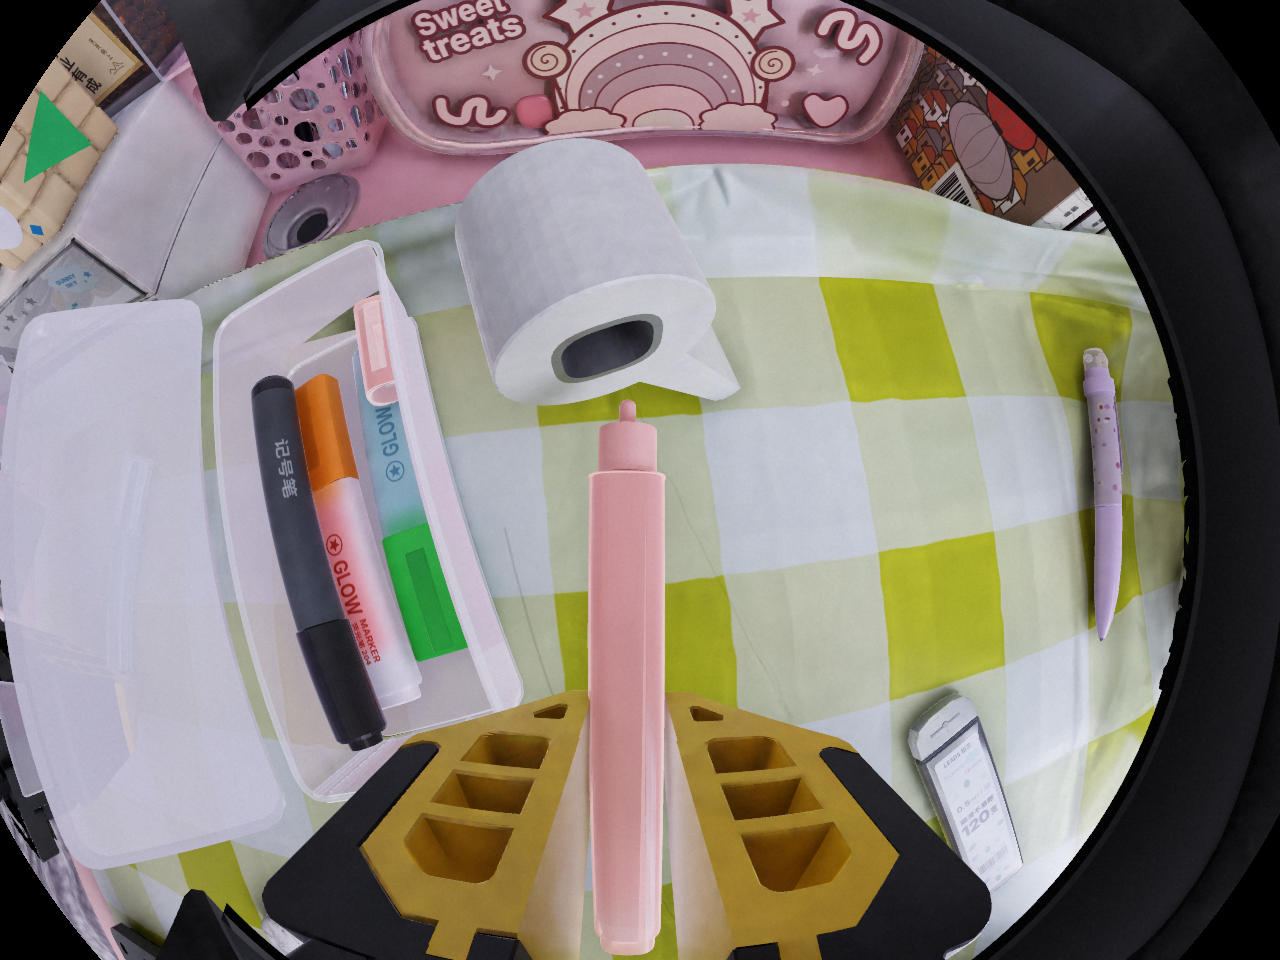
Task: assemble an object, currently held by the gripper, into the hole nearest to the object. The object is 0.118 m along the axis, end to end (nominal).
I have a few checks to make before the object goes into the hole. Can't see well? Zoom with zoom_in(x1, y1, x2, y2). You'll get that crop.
zoom_in(480, 260, 900, 680)
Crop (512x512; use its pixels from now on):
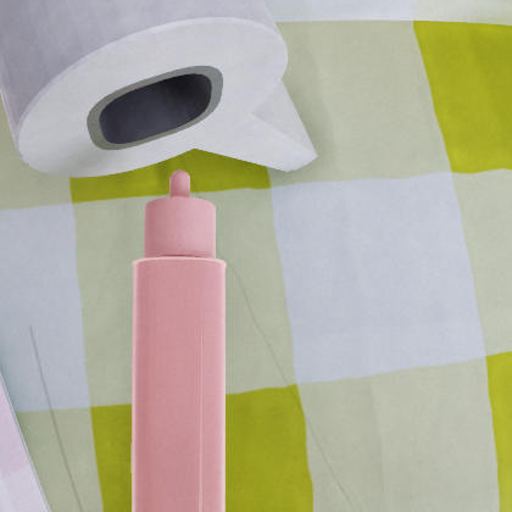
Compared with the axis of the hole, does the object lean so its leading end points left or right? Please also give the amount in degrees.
20° right
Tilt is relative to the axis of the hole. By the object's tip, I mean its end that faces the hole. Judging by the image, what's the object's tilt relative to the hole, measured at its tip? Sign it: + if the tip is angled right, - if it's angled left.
20°
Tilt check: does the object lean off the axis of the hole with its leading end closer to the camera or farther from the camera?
farther
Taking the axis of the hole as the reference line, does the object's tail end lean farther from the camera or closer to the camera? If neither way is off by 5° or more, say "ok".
ok
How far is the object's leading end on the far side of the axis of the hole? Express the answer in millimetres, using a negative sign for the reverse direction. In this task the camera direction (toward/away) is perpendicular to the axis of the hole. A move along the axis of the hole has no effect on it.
1
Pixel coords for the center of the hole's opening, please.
[156, 110]
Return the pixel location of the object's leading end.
[180, 170]
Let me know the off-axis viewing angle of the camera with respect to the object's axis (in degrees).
69
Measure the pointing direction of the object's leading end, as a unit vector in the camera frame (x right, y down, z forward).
[0.00, -0.98, 0.20]
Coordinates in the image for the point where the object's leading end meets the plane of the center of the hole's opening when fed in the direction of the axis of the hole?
[157, 113]
